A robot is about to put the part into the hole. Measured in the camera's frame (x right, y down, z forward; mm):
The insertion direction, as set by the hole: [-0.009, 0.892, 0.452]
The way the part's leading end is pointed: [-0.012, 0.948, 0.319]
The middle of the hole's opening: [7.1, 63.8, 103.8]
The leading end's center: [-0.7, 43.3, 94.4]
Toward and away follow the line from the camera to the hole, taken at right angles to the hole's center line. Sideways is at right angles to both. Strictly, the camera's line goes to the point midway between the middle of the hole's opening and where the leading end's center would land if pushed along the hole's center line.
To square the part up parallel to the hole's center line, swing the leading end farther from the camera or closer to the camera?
Farther
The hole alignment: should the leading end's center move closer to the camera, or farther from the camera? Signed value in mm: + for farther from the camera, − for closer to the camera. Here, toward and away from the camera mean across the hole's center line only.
-0.4
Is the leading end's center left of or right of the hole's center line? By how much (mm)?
Left, 8.0 mm
